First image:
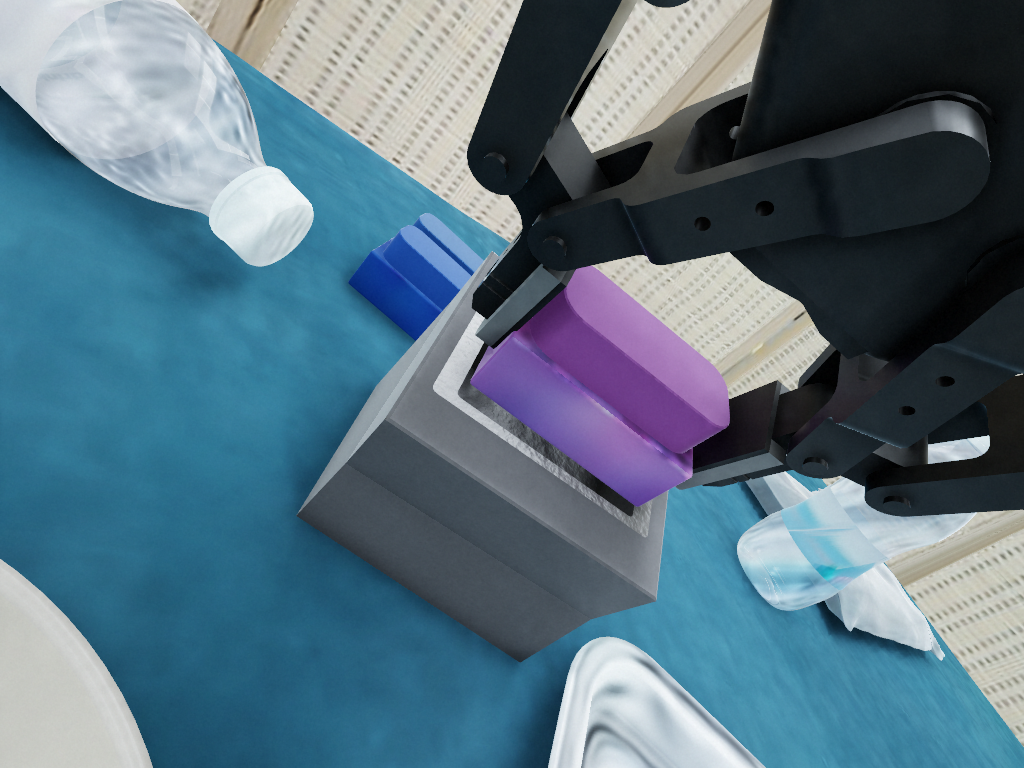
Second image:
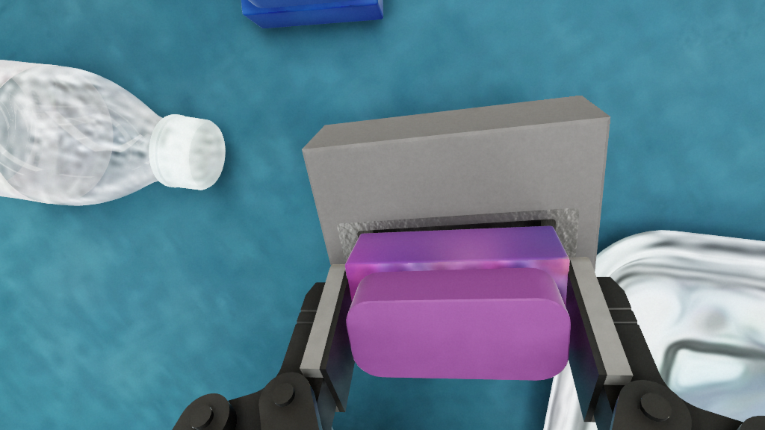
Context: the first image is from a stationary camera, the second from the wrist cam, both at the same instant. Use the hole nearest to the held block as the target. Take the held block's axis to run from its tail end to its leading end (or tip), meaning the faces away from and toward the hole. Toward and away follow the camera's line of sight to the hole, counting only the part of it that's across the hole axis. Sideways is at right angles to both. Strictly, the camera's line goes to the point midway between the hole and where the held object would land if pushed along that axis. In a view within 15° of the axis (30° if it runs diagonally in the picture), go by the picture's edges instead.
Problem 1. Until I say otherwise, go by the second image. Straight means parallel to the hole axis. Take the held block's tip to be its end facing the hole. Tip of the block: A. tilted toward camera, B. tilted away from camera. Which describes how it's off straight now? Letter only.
B

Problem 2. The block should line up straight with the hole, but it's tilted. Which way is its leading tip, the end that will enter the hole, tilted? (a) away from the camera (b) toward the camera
a
